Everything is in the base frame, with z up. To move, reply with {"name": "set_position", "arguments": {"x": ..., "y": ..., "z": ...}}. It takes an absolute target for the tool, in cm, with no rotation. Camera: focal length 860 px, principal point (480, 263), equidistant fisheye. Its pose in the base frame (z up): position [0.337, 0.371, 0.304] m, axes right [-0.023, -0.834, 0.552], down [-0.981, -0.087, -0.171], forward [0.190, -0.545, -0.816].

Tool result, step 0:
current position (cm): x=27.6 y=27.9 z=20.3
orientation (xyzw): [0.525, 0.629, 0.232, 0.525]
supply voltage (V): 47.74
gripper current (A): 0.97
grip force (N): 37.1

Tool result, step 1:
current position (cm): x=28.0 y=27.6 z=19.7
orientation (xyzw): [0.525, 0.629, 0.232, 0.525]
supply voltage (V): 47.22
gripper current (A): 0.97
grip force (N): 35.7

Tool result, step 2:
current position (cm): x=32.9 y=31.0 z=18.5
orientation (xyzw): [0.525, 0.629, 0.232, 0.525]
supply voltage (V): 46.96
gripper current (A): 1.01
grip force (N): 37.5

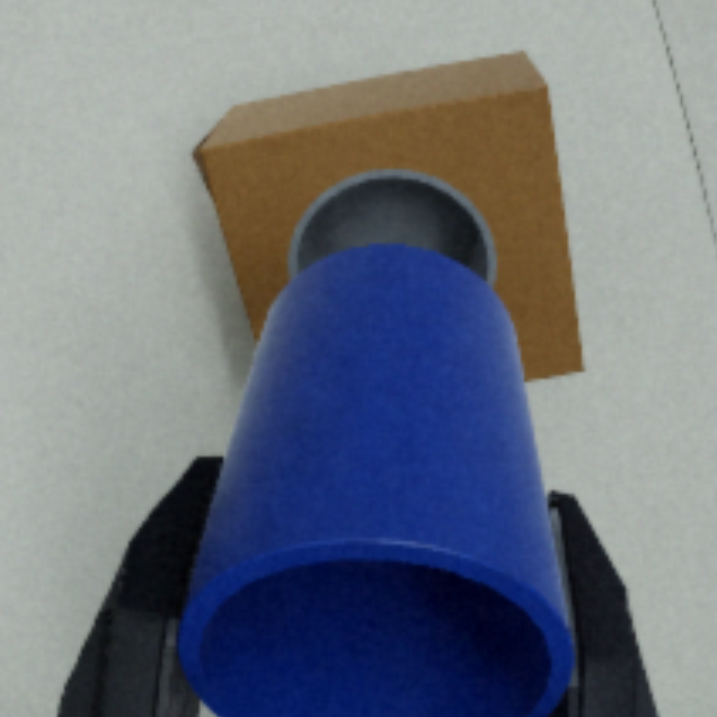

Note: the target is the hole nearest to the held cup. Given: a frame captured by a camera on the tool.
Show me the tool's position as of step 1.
x=28.0 y=27.6 z=19.7
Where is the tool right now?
x=32.9 y=31.0 z=18.5
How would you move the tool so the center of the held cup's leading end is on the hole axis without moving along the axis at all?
{"name": "set_position", "arguments": {"x": 31.7, "y": 30.6, "z": 17.7}}
